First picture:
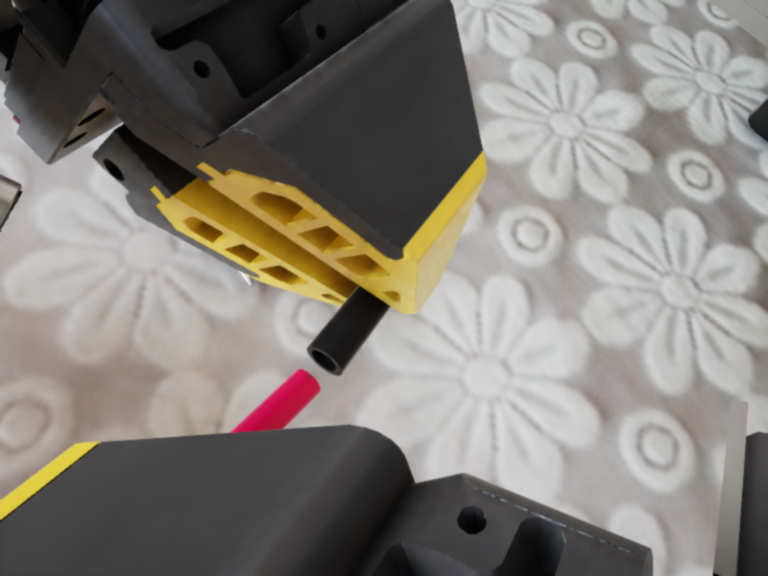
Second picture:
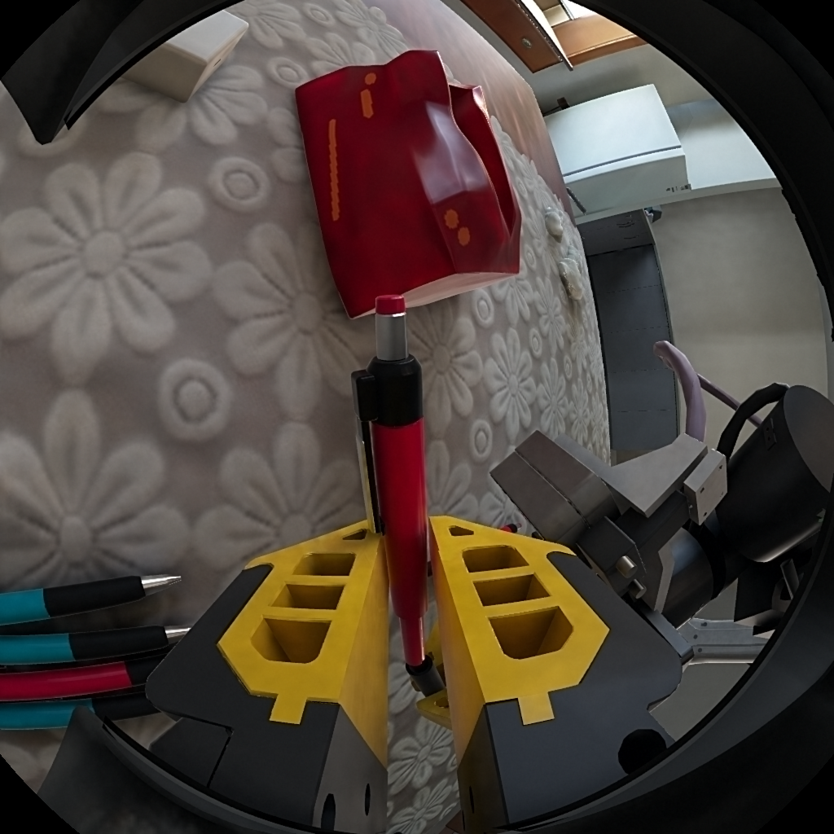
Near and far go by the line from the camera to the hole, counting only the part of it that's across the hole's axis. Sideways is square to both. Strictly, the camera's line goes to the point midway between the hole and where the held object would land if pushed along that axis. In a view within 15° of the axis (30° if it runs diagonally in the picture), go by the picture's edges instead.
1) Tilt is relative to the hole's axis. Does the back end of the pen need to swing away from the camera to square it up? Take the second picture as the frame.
Yes
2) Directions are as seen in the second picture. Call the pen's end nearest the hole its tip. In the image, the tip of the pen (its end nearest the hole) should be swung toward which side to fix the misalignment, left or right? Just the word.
right
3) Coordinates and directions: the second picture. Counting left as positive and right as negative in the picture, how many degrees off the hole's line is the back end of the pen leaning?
-10°
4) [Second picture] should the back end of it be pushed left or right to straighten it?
left
